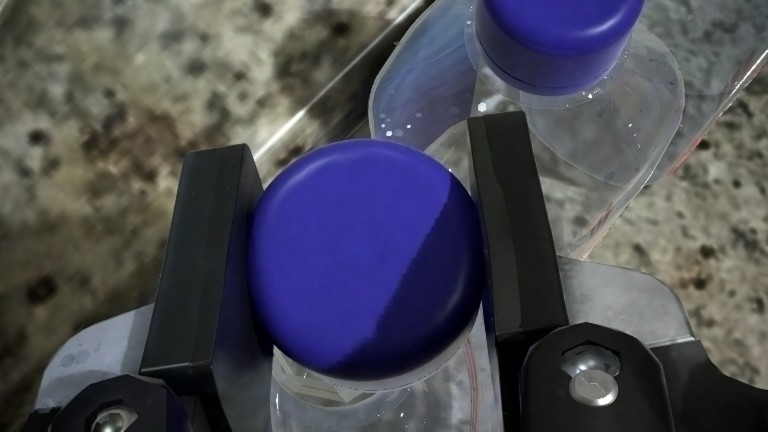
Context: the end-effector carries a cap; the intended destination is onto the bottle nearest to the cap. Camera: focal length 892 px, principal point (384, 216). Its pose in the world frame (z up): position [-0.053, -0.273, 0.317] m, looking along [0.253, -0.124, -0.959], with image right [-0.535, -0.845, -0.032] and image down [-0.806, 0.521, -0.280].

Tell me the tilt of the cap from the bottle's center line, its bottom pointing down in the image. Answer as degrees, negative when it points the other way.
-1
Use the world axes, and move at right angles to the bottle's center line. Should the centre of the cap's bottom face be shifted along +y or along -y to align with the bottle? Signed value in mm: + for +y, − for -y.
7.8
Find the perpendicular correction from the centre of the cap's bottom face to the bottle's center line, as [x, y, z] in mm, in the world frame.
[3.6, 7.8, 0.0]
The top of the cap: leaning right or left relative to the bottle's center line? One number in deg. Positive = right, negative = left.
-2
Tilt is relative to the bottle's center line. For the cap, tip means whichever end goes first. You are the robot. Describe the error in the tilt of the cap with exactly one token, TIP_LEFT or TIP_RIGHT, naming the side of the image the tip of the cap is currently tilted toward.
TIP_RIGHT
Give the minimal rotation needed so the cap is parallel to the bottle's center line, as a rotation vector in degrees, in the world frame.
[2, 0, 0]
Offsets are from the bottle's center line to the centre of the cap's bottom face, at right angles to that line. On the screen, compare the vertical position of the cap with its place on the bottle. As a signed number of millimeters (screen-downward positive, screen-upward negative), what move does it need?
+1.1 mm
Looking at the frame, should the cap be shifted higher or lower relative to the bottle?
Lower
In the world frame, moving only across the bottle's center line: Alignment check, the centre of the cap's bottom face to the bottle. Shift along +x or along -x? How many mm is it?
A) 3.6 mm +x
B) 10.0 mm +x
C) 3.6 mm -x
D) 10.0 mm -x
A
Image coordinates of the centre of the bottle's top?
(325, 318)
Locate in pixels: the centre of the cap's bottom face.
(374, 283)
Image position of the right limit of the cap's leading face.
(481, 282)
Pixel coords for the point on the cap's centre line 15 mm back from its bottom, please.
(364, 259)
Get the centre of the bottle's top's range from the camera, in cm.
14.2 cm
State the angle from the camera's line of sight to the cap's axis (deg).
12
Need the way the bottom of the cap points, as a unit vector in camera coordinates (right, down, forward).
[0.06, 0.27, 0.96]
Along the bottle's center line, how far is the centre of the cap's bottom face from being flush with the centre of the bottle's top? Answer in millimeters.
Unclear when looking along the axis: roughly 13 to 28 mm. A side view would help.
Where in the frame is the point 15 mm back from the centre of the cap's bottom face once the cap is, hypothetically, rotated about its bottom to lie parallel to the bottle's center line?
(368, 257)
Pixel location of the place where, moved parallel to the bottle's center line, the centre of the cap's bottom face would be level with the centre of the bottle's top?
(379, 310)
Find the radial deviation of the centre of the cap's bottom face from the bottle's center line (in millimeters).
8.6
